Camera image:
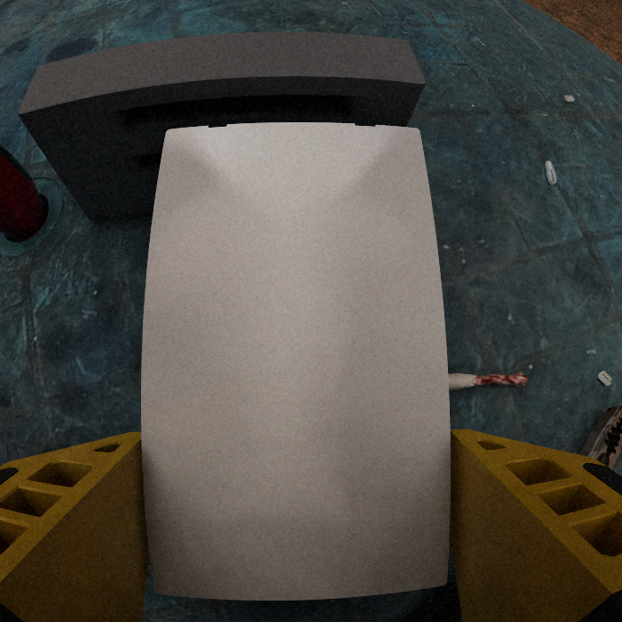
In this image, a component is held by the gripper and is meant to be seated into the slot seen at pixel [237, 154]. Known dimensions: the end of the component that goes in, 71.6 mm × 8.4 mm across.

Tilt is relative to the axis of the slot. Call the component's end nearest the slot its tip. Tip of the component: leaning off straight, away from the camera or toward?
Toward
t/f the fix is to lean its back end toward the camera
true
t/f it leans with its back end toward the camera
false
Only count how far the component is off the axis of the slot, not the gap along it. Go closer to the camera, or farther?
Farther.
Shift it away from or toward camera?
Away
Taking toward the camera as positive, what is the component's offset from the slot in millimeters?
25.2 mm
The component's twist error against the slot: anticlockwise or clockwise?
The twist error is anticlockwise.
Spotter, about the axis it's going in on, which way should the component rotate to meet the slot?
Clockwise
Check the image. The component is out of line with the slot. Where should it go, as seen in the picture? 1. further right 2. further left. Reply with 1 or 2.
2
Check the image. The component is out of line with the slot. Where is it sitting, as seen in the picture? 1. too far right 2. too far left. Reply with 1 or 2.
1
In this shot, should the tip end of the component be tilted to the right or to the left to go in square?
It should be tilted to the left.
